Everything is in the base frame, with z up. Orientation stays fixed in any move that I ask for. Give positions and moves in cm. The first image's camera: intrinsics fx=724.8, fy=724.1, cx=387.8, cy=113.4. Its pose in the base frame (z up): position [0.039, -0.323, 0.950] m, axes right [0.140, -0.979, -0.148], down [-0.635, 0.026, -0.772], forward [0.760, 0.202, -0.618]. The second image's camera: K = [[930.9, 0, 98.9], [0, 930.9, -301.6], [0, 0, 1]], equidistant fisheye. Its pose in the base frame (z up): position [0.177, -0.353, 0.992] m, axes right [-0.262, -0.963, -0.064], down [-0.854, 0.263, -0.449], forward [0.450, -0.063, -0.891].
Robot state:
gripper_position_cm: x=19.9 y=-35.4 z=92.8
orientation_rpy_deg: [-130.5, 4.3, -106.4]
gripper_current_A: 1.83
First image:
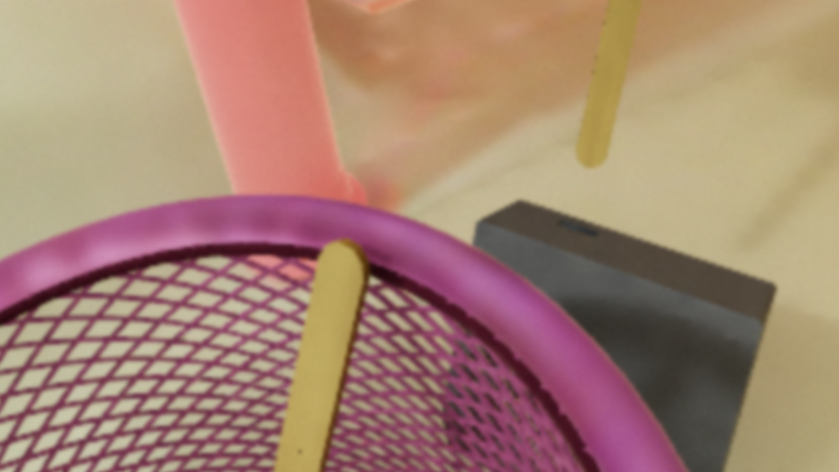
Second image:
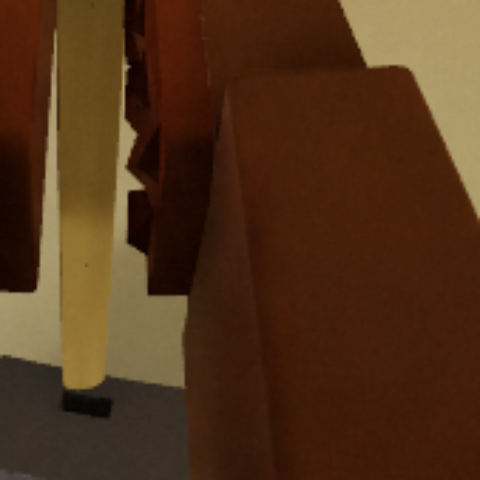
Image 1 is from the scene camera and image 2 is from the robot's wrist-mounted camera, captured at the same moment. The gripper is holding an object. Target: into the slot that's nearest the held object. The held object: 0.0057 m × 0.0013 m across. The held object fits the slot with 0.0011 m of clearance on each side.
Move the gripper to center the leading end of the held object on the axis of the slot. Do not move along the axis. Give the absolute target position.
x=19.9 y=-35.4 z=92.8
